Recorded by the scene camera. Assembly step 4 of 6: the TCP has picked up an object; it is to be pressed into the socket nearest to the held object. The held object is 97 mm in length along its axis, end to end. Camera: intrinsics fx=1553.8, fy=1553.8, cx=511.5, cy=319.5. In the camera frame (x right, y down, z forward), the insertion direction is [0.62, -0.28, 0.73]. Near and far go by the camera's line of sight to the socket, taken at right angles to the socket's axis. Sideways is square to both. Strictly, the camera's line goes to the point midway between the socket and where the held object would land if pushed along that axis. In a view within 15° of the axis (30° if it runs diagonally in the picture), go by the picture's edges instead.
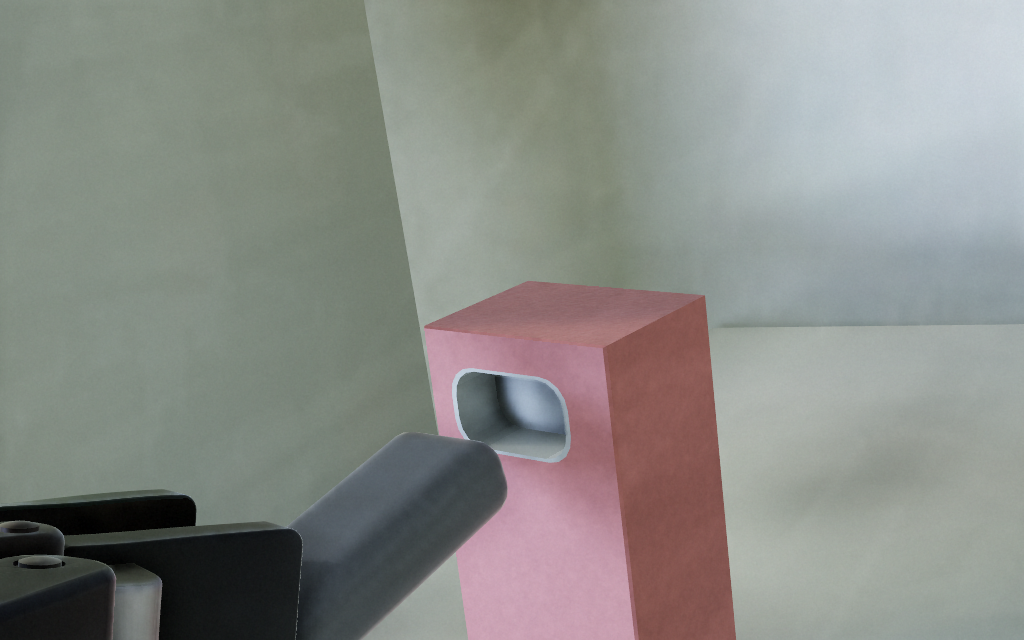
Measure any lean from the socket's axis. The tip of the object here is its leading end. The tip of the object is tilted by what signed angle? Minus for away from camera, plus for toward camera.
+5°

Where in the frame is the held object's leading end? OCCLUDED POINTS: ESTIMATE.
[462, 459]

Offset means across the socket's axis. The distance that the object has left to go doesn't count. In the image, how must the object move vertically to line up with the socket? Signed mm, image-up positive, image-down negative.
+3 mm

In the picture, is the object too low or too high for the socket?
It's too low in the picture.

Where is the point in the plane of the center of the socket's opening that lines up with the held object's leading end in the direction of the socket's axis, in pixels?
[514, 431]

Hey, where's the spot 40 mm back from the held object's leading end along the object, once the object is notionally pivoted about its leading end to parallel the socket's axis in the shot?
[296, 549]

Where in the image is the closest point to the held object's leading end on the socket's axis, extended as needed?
[457, 442]

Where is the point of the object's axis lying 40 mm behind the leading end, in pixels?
[309, 593]

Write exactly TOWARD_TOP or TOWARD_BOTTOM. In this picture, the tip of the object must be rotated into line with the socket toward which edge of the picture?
TOWARD_BOTTOM

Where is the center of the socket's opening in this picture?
[509, 414]
